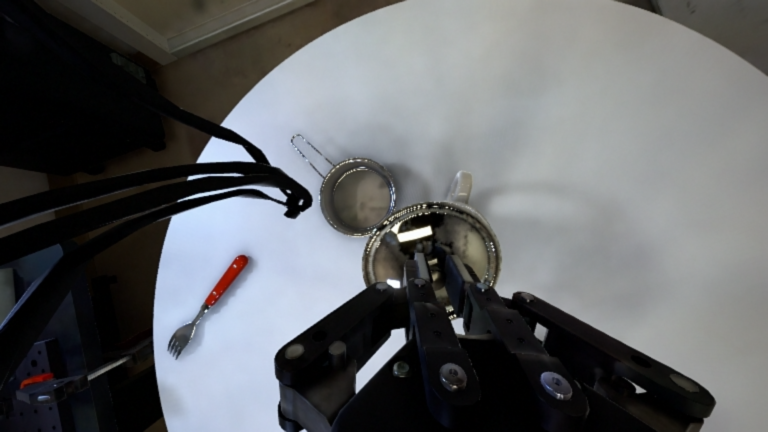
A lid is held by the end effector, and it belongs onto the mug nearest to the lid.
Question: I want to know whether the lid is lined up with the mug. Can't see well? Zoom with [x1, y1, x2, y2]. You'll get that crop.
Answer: [330, 170, 560, 400]
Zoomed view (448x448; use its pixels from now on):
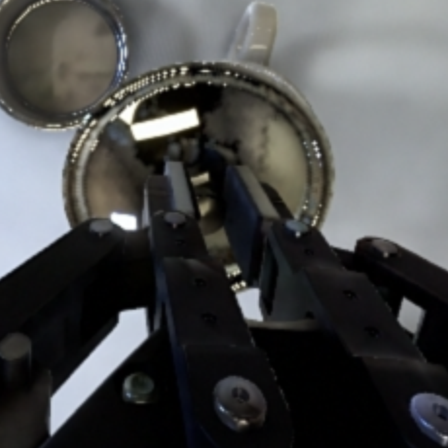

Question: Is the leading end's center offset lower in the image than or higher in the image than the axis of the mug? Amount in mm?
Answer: lower, 10.3 mm

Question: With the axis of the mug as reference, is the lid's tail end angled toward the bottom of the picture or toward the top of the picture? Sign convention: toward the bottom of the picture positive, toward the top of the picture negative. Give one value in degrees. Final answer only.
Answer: 20

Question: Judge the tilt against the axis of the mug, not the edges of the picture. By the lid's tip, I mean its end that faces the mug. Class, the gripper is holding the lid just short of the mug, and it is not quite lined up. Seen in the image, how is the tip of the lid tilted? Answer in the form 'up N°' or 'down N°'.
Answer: up 20°

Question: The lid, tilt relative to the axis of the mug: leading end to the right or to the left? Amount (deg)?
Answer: left, 6 deg

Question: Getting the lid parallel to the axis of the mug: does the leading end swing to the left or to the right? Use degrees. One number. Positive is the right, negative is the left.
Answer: 6
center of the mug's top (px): [230, 147]
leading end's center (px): [194, 187]
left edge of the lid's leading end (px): [80, 190]
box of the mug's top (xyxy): [143, 60, 321, 235]
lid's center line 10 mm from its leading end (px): [199, 202]
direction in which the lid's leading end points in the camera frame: [0.03, -0.32, 0.95]
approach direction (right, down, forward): [0.14, 0.02, 0.99]

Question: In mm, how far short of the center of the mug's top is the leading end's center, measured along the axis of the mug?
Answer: Unclear when looking along the axis: probably 34 to 58 mm. A look from the side would settle it.
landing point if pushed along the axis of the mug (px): [190, 168]
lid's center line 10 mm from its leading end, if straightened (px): [196, 192]
